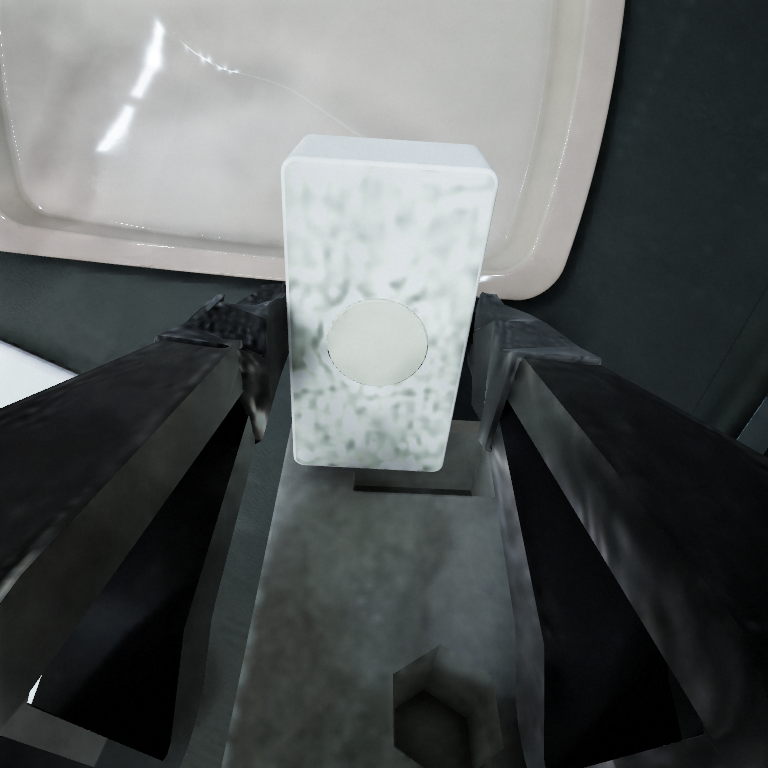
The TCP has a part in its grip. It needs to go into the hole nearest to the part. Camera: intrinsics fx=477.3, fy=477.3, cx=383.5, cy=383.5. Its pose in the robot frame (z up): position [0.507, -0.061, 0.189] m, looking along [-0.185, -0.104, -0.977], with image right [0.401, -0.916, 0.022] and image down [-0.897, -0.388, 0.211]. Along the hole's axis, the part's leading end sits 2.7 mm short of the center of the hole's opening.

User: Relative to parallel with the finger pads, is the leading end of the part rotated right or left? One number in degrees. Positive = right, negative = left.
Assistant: 1
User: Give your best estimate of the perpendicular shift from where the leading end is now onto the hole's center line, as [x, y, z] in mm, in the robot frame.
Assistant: [3.5, -14.6, 3.0]
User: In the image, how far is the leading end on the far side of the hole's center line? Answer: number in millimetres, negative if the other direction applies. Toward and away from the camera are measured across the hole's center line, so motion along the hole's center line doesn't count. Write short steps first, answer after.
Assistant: Leading end at (369, 440), hole at (425, 460)
Gap along the axis ≈ 2.7 mm
Pushed straight in, it lands at (369, 447)
Its miss has a component of 5.2 px away from the camera
Scale that way ≈ 2.86 px/mm
Offset = 5.2 / 2.86 = 1.8 mm
Final answer: 1.8
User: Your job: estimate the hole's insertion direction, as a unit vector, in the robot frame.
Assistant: [-0.82, -0.30, -0.48]
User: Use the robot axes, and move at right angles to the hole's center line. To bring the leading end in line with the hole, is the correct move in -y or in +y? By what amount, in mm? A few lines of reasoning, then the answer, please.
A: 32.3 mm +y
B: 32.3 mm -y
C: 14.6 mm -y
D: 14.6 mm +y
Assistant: Move right ≈ 15.3 mm, along [0.29, -0.95, 0.09]
Move away from the camera ≈ -1.8 mm, along [0.49, 0.06, -0.87]
y: 15.3 × -0.95 + -1.8 × 0.06 = -14.6 mm
Final answer: C
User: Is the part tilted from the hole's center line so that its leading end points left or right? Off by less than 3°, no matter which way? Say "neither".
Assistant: neither
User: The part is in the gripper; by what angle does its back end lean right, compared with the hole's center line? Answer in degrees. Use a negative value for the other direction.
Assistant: -1
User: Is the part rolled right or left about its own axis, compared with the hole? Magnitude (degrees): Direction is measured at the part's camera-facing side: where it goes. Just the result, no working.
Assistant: left, 1°
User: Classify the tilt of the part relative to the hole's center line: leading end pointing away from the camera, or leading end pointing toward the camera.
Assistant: toward
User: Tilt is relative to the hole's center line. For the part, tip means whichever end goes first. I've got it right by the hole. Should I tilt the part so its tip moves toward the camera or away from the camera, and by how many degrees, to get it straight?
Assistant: Tip away from the camera, 4°
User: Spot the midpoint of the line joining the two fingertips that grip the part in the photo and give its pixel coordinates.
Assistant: (379, 305)
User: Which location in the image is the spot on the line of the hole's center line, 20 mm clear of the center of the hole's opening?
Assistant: (435, 405)
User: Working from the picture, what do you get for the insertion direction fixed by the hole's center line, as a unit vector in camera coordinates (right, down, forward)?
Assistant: [-0.07, 0.75, 0.65]
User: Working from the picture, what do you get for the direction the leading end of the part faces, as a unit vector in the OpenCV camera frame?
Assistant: [-0.06, 0.80, 0.60]
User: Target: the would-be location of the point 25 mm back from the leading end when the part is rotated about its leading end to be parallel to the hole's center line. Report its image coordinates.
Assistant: (375, 367)
